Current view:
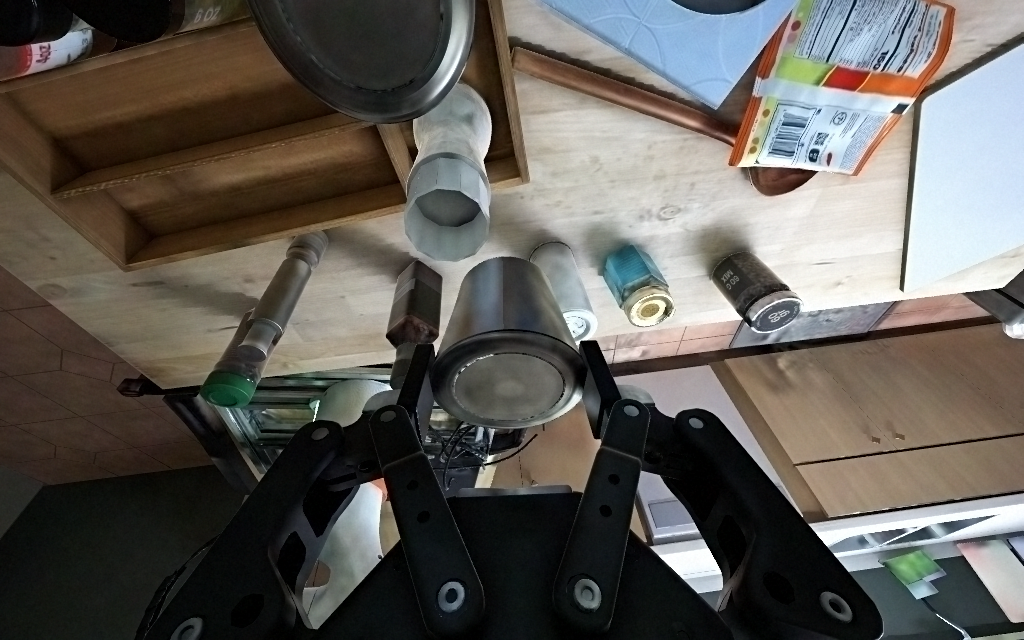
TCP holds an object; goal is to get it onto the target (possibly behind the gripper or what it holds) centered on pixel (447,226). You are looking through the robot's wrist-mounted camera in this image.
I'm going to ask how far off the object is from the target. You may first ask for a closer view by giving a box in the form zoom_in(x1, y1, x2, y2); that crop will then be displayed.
zoom_in(340, 80, 720, 460)
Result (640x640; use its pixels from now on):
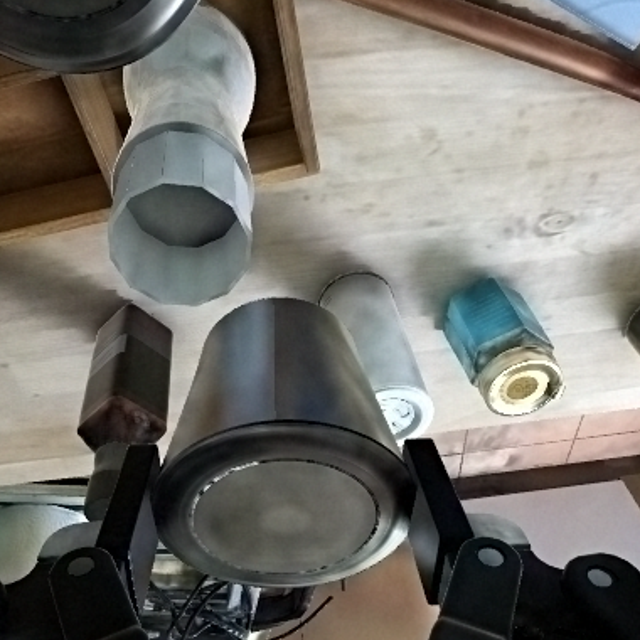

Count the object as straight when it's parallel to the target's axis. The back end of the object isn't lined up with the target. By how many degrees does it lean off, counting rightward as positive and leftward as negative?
-4°

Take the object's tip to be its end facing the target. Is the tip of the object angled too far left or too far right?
Too far right

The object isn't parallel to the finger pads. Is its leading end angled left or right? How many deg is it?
0 degrees

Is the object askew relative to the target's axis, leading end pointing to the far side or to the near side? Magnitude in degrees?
1 degree to the far side

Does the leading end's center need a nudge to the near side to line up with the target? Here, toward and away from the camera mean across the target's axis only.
Yes

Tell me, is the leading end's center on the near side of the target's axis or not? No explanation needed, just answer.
No

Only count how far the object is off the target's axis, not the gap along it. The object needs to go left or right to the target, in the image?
Left

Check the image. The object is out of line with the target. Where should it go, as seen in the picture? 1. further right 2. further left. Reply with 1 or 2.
2
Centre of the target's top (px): (180, 247)
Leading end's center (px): (279, 362)
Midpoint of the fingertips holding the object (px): (282, 459)
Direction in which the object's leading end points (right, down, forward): [-0.03, -0.68, 0.73]
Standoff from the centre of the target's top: 0.020 m
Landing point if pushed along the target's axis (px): (274, 323)
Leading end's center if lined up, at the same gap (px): (178, 285)
